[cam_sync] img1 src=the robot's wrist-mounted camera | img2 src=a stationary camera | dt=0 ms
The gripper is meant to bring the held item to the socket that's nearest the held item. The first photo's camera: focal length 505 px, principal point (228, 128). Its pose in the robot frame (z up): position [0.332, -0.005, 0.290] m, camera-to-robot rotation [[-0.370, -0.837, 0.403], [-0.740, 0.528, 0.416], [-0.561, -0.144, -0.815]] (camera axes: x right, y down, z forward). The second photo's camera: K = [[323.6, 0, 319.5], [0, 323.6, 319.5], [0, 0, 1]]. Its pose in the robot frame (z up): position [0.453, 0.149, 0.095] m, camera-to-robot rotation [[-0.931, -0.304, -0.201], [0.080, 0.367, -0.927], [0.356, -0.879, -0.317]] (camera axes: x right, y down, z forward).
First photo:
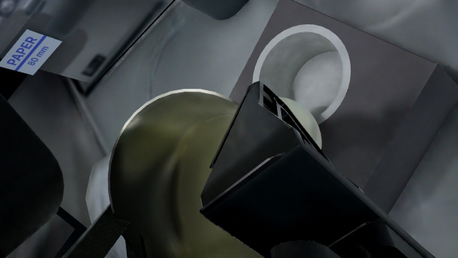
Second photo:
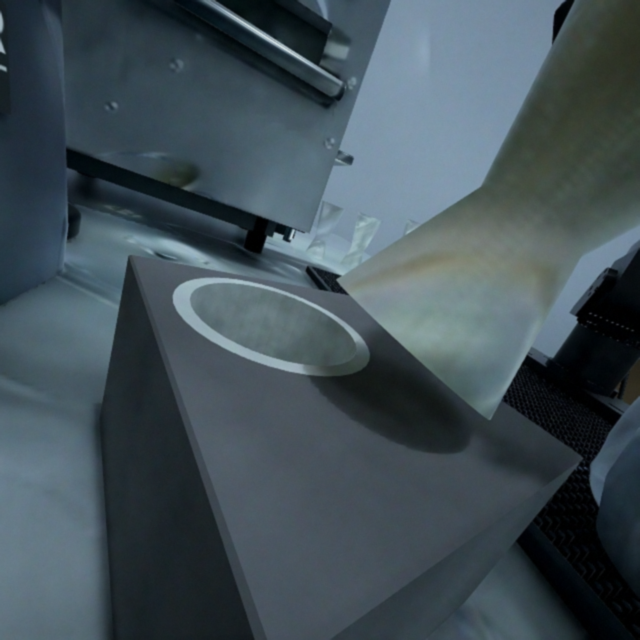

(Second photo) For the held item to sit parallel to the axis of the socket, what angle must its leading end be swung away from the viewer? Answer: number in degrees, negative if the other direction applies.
10
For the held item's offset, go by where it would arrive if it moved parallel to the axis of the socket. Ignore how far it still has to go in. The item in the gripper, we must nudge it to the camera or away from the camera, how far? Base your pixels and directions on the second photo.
Away from the camera, 13.2 mm.
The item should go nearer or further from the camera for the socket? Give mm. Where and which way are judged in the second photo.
Further, 13.2 mm.
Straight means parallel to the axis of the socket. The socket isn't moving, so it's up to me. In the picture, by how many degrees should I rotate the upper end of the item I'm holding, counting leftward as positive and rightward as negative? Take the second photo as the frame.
19°
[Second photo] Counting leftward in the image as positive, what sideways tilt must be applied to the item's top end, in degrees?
19°
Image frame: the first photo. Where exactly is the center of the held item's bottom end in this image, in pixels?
(276, 141)
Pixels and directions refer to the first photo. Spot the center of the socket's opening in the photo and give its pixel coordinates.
(298, 76)
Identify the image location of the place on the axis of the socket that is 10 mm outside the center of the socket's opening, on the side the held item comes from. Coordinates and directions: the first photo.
(289, 72)
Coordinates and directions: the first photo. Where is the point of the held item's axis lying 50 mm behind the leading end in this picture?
(244, 160)
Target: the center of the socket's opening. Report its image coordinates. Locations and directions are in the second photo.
(278, 318)
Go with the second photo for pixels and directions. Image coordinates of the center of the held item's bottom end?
(408, 343)
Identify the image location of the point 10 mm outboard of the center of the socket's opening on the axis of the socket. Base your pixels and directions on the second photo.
(290, 285)
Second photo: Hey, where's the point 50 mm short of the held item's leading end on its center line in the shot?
(582, 165)
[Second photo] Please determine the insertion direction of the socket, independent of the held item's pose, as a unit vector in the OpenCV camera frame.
[-0.36, 0.88, 0.32]
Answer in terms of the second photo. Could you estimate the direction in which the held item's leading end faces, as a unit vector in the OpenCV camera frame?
[-0.66, 0.73, 0.17]
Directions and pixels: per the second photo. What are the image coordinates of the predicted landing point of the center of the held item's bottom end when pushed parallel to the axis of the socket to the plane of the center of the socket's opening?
(386, 386)
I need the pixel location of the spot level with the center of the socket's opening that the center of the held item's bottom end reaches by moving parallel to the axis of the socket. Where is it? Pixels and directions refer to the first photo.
(288, 144)
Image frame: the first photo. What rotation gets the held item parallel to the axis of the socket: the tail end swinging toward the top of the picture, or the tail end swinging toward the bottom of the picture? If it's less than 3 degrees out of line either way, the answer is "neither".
Up
